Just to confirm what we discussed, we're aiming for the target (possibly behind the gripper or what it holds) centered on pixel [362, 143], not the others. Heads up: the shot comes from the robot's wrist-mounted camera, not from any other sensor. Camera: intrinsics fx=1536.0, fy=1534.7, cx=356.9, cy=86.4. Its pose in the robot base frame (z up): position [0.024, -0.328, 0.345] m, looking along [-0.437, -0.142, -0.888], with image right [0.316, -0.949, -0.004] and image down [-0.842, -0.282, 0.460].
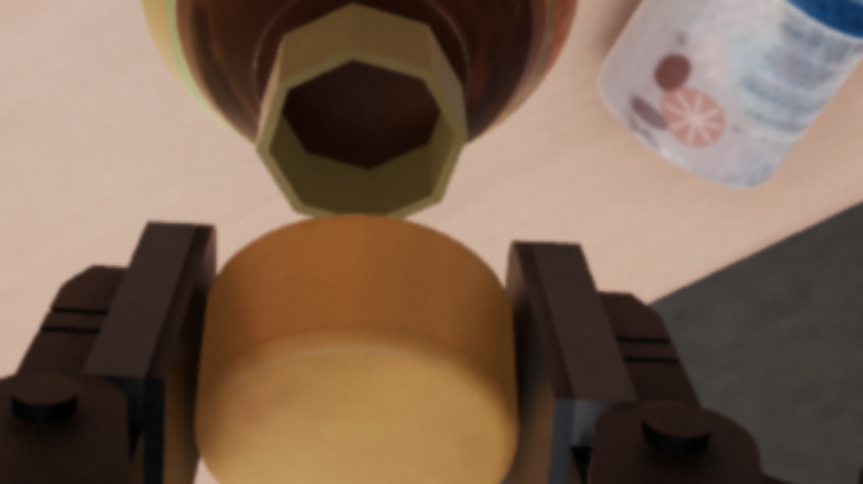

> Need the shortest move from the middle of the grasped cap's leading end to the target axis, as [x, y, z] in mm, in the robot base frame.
[0.2, -0.3, 0.0]
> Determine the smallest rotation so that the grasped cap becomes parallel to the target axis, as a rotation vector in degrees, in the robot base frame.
[-3, 12, 0]
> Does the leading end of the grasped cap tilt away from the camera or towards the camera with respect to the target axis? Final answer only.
Towards
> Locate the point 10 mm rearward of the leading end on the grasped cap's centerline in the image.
(356, 395)
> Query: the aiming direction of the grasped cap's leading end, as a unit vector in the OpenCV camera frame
[0.02, -0.64, 0.76]
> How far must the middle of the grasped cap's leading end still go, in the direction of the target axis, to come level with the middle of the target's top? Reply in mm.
35 mm
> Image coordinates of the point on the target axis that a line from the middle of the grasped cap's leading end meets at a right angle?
(361, 315)
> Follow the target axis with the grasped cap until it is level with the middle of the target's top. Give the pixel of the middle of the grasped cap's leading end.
(359, 143)
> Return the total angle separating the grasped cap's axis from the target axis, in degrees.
13
